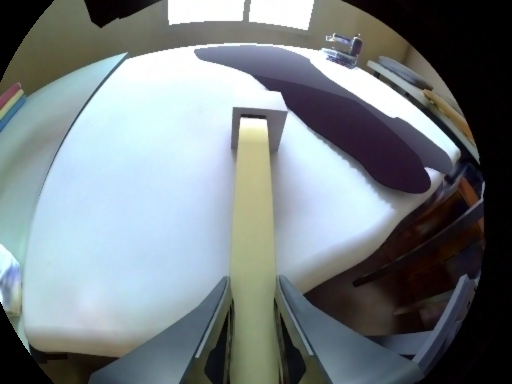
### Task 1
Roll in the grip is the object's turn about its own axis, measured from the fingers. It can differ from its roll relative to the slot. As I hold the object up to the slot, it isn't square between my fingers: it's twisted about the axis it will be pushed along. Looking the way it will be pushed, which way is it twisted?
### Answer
Clockwise

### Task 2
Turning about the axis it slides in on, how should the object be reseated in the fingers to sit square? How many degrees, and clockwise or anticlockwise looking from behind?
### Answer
6 degrees anticlockwise

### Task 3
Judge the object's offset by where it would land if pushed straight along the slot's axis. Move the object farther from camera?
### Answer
Yes

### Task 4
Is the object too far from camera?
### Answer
No

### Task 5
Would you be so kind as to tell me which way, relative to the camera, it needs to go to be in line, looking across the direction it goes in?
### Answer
Away from the camera

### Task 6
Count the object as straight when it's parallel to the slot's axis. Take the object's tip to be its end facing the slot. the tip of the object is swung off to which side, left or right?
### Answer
right
